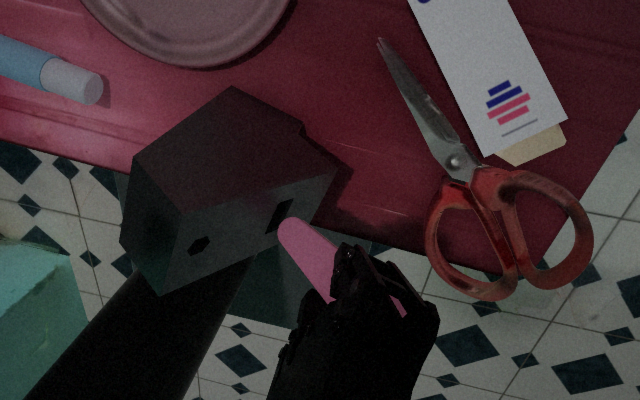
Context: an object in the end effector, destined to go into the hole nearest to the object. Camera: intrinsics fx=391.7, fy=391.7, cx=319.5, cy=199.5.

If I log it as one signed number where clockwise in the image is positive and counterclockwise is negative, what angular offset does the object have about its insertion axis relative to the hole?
31.2°
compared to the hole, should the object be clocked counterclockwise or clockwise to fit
counterclockwise
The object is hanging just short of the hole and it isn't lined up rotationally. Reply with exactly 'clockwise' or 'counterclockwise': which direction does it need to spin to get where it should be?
counterclockwise
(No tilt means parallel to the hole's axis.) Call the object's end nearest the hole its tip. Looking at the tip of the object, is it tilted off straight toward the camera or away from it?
Away
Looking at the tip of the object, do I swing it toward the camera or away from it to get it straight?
Toward
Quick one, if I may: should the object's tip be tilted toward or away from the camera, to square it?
Toward
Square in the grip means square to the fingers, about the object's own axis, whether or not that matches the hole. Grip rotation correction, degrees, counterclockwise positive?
+18.6°
